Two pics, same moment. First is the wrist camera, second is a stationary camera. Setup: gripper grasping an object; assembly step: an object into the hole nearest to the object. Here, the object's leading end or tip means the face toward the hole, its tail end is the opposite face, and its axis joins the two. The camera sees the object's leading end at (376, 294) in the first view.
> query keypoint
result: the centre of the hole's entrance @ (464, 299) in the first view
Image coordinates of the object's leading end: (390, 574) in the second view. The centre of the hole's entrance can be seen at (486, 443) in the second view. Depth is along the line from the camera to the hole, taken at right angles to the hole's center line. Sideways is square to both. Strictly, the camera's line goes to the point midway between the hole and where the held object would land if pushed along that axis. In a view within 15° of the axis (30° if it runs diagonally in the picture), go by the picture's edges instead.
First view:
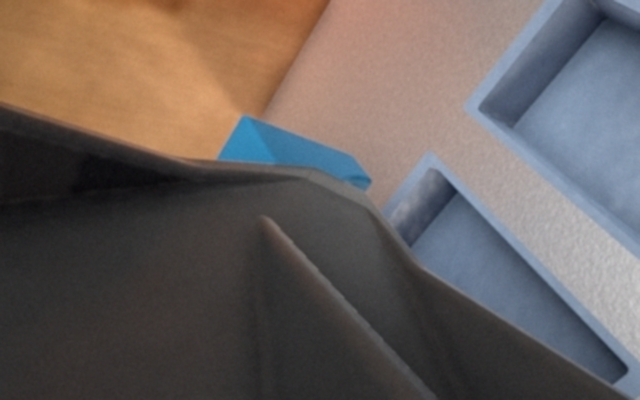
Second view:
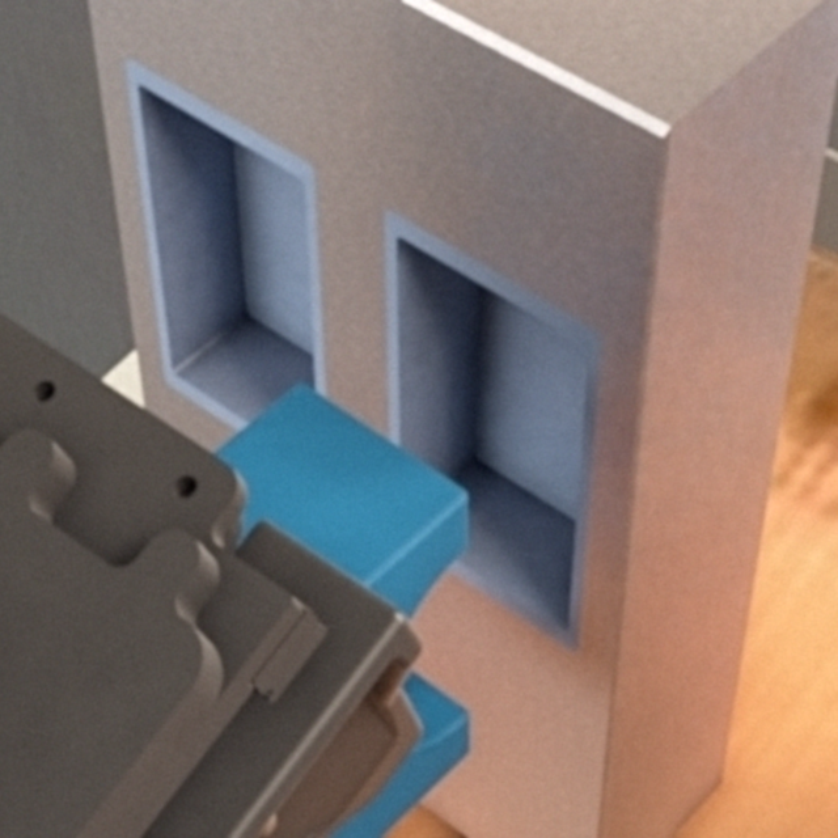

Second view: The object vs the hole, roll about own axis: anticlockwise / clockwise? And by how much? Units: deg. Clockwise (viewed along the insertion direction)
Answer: 0°
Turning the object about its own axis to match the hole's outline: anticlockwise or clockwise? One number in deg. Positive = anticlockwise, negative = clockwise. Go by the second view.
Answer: 0
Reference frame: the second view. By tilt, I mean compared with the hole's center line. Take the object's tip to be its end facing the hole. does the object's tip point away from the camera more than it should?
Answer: no
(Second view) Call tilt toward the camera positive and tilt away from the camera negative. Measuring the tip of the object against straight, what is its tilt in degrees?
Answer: +2°
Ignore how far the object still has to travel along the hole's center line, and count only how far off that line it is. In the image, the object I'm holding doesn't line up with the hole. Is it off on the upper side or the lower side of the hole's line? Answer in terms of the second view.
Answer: lower
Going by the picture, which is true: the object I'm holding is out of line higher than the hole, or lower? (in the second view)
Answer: lower
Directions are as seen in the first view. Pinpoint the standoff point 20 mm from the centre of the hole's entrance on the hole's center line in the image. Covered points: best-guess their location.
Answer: (411, 295)
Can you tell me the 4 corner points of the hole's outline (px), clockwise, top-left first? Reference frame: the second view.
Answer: (396, 234), (588, 346), (568, 633), (400, 523)
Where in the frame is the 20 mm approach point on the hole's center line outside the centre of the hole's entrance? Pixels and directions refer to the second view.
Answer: (394, 524)
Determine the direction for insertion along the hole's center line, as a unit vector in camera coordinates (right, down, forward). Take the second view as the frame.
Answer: [0.65, -0.56, 0.51]
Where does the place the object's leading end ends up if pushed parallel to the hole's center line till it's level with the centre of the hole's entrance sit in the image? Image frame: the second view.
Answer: (505, 470)
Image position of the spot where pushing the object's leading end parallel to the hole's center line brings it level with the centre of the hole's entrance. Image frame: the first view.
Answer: (446, 299)
